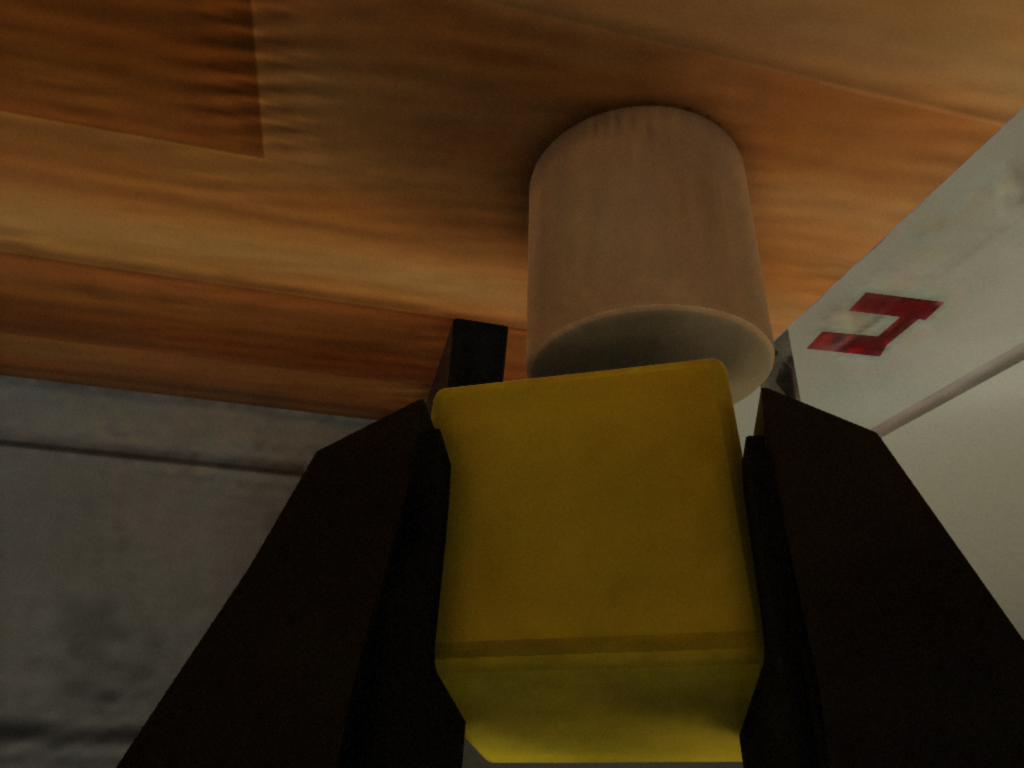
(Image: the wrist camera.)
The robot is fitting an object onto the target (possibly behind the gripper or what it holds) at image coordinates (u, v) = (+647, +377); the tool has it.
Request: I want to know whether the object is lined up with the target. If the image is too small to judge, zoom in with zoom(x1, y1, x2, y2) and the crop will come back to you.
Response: zoom(350, 188, 930, 768)
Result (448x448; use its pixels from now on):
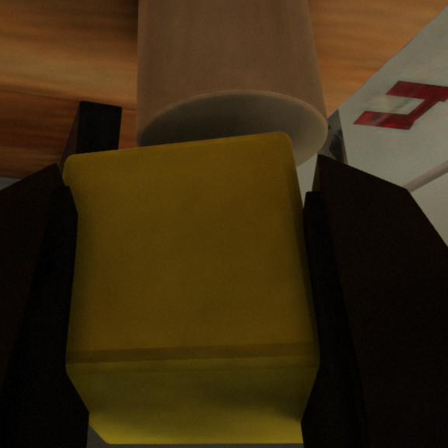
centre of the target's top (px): x=230, y=146
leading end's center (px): x=188, y=205
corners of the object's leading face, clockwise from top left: x=63, y=150, x=289, y=125, x=291, y=250, x=116, y=262
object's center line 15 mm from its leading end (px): x=190, y=300
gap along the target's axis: 9.4 mm
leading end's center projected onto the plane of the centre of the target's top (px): x=186, y=148
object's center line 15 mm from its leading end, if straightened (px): x=191, y=308
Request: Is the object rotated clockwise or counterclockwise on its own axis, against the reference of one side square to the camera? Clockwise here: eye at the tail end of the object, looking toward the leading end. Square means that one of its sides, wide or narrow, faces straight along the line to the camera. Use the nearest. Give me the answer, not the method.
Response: counterclockwise
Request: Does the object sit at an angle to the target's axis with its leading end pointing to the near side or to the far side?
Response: far side
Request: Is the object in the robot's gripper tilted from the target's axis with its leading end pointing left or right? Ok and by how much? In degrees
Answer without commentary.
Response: 0°
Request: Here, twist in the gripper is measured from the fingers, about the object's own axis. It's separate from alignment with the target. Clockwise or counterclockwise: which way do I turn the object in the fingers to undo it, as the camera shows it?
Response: clockwise
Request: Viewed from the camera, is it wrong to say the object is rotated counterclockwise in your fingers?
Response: No
